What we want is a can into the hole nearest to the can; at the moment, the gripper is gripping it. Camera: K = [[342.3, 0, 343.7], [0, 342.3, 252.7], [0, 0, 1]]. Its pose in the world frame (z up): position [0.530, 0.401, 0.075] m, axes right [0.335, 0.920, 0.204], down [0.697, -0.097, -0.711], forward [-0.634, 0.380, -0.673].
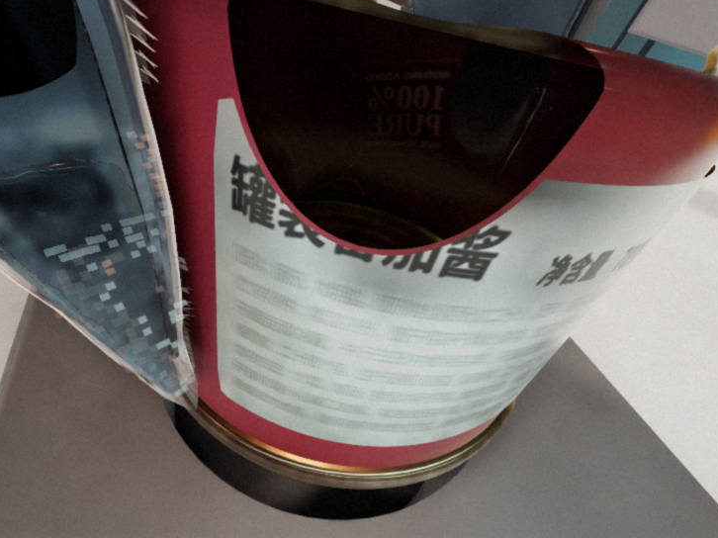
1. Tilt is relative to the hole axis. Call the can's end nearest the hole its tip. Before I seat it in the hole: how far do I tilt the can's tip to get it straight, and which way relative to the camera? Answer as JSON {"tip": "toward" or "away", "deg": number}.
{"tip": "away", "deg": 7}
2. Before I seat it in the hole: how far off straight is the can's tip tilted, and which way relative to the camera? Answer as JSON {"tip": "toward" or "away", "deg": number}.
{"tip": "toward", "deg": 7}
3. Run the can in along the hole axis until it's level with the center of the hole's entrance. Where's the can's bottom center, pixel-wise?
(339, 316)
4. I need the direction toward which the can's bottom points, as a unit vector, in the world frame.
[0.12, -0.03, -0.99]
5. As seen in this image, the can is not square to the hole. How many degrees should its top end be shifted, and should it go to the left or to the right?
3 degrees, to the right
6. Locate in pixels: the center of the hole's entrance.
(337, 317)
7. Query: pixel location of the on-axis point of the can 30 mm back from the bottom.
(395, 107)
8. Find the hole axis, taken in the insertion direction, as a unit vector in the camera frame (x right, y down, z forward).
[-0.20, 0.71, 0.67]
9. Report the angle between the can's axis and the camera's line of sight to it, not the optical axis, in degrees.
47°
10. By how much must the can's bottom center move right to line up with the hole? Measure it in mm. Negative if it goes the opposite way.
-0.3
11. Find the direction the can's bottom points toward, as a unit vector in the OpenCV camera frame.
[-0.19, 0.79, 0.58]
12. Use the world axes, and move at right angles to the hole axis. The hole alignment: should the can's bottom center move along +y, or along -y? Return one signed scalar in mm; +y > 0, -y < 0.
-0.5
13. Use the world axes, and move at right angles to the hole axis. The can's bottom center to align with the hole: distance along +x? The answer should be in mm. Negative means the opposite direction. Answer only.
0.2
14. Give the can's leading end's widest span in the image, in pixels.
364 px
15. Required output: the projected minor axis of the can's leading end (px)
269 px
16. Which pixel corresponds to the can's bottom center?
(344, 299)
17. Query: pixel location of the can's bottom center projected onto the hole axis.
(342, 300)
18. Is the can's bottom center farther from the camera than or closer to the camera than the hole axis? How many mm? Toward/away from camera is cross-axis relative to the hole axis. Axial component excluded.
farther, 0.4 mm
